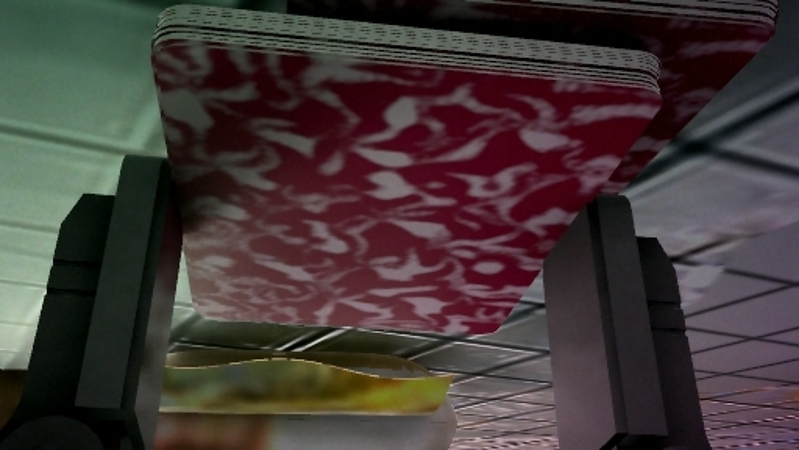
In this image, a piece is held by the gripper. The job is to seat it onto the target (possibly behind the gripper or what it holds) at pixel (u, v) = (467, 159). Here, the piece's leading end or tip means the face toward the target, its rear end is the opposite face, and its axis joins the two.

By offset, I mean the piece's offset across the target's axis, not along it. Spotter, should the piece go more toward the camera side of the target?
No

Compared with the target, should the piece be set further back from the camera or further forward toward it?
Further back

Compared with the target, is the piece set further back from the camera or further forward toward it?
Further forward

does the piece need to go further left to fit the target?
no

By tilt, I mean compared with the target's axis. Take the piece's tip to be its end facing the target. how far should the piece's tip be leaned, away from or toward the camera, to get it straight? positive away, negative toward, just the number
-6°

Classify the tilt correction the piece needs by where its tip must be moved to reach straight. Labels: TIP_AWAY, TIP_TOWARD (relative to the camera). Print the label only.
TIP_TOWARD

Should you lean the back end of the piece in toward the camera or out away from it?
away
